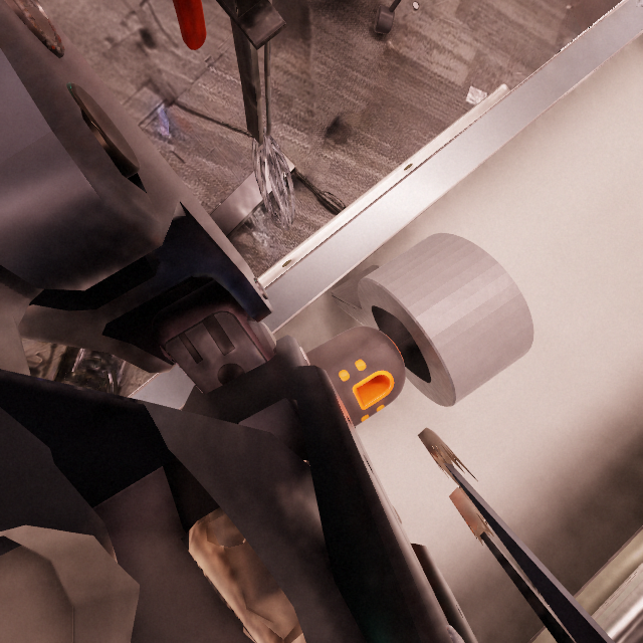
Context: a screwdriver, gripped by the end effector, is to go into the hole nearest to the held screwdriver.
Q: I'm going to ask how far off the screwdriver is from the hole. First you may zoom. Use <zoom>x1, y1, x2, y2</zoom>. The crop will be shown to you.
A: <zoom>330, 260, 490, 420</zoom>
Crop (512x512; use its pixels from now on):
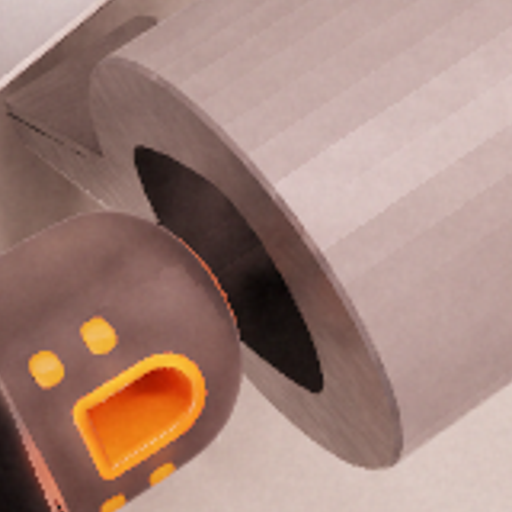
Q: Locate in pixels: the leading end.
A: (205, 283)
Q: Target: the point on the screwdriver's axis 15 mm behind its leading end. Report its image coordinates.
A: (105, 347)
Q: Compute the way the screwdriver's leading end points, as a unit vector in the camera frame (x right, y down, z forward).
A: [0.85, -0.49, 0.21]
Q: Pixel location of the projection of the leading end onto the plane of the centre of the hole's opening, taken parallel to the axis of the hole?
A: (230, 266)
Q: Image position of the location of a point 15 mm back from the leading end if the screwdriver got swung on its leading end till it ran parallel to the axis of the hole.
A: (104, 351)
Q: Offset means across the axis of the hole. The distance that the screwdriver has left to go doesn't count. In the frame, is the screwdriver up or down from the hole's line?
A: It's down from the line in the frame.
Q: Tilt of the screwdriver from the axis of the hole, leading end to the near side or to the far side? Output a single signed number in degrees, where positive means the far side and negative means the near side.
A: +7
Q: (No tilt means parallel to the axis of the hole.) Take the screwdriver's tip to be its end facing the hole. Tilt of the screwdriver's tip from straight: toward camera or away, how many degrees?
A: Away, 7°
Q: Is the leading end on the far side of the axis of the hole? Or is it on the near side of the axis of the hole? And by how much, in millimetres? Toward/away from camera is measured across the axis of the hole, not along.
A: 3.1 mm to the near side
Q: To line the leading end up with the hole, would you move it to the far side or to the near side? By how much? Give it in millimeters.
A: 3.1 mm to the far side
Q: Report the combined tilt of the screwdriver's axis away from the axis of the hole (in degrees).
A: 7
